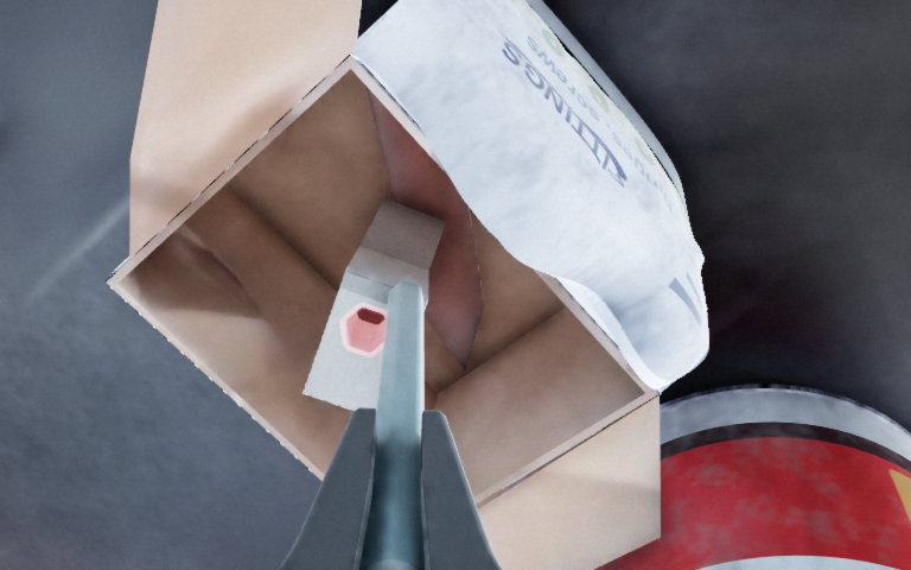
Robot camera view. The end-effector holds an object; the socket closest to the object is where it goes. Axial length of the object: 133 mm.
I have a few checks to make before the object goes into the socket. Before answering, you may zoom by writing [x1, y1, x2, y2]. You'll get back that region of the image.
[300, 180, 510, 390]
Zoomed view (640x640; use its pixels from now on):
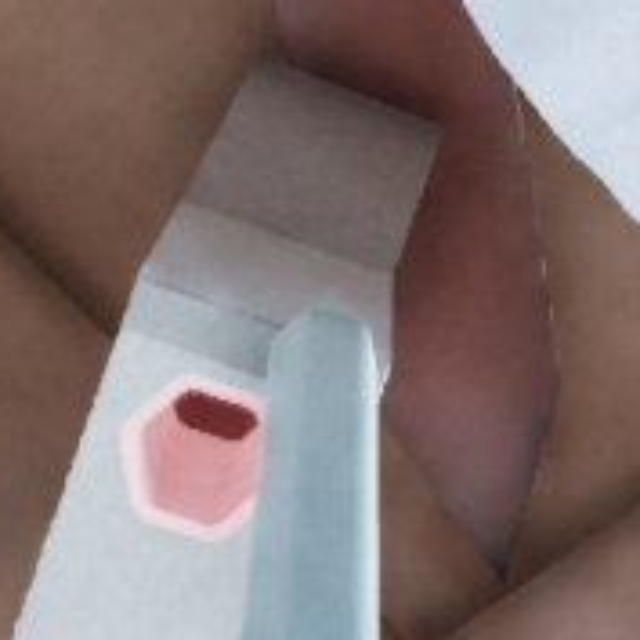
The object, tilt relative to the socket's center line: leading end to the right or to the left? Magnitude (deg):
0 degrees
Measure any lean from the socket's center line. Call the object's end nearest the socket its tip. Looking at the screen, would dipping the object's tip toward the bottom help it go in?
Yes
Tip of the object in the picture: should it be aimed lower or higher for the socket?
lower
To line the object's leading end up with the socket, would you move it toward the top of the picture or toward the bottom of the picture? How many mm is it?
9 mm down
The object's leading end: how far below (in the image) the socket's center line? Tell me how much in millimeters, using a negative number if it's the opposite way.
-9
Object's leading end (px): [323, 356]
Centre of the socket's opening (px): [201, 458]
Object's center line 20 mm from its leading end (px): [319, 444]
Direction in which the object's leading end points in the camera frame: [-0.03, -0.31, 0.95]
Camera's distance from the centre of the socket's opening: 23.2 cm
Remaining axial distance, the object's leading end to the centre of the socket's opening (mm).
Can't tell exactly from nearly end-on: roughly 0 to 21 mm. A side view would settle it.
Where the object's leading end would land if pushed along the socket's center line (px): [324, 352]
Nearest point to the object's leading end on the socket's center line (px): [199, 463]
